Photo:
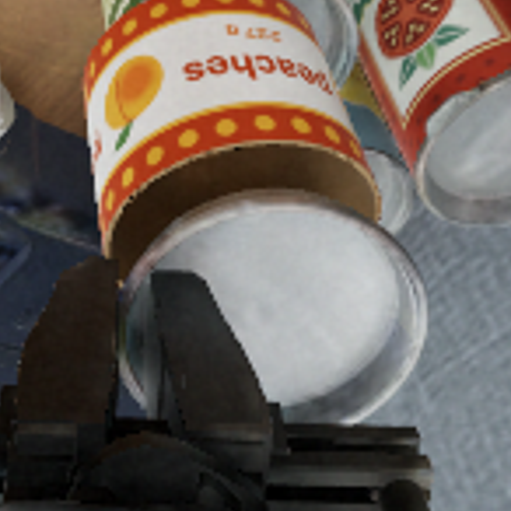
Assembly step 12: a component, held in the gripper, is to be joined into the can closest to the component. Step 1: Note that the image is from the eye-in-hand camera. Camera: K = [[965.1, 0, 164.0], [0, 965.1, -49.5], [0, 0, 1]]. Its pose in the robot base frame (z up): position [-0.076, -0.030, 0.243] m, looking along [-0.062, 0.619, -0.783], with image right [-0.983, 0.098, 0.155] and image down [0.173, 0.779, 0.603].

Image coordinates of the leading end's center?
[265, 302]
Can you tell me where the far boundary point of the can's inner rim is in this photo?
[263, 306]
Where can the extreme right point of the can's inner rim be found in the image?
[376, 199]
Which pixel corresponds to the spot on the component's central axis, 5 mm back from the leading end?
[268, 318]
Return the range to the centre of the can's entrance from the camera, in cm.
23.3 cm
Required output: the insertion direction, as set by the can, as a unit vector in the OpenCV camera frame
[-0.15, -0.60, 0.78]
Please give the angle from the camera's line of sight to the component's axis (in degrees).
43°
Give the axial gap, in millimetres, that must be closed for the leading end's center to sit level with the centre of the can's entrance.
17.5 mm
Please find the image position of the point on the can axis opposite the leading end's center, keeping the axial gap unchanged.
[261, 301]
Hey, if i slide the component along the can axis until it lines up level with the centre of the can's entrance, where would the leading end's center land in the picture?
[247, 234]
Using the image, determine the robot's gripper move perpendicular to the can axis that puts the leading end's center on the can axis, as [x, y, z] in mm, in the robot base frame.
[0.7, -0.6, 0.0]
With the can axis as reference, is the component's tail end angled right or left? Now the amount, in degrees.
Left, 2°
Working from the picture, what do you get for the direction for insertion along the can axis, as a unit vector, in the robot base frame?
[0.00, 0.00, -1.00]
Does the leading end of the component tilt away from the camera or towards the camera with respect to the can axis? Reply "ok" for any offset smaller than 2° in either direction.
Away
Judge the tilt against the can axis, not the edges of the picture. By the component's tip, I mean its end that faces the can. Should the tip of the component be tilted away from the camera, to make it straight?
No
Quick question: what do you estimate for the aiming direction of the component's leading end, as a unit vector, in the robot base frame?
[-0.07, 0.27, -0.96]
